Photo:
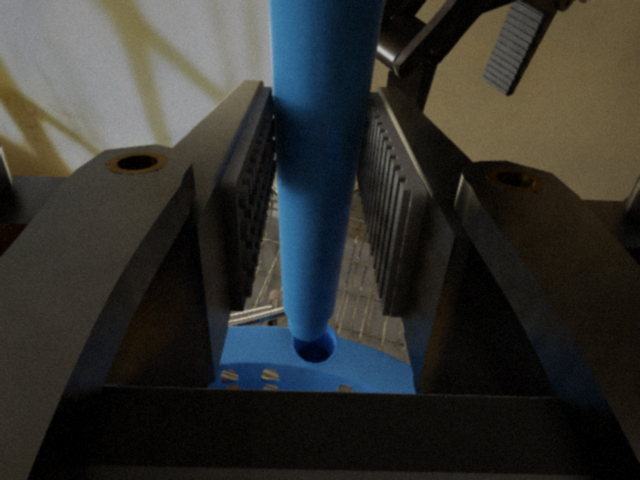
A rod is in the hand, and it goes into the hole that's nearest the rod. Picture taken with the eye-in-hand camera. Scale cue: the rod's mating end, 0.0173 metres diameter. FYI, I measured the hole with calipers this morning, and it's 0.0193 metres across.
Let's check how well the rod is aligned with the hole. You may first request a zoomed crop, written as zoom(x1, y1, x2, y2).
zoom(230, 240, 380, 390)
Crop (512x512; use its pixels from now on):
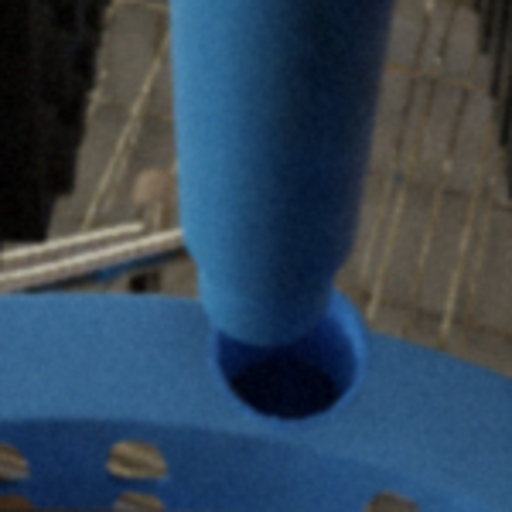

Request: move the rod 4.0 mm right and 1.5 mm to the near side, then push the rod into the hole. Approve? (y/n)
Yes. It's already straight, so go ahead.
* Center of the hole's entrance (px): x=290, y=349
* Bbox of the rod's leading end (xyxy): [198, 225, 332, 348]
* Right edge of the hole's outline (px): x=361, y=356
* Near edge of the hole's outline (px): x=283, y=418
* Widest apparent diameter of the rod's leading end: 134 px
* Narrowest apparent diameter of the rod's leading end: 122 px
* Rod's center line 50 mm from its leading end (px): x=278, y=67
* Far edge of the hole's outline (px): x=296, y=283
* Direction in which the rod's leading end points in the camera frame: [-0.05, 0.60, 0.80]
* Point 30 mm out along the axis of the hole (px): x=301, y=251
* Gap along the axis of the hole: 16.2 mm
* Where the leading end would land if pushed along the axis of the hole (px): x=262, y=335
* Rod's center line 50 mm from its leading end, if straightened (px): x=282, y=74
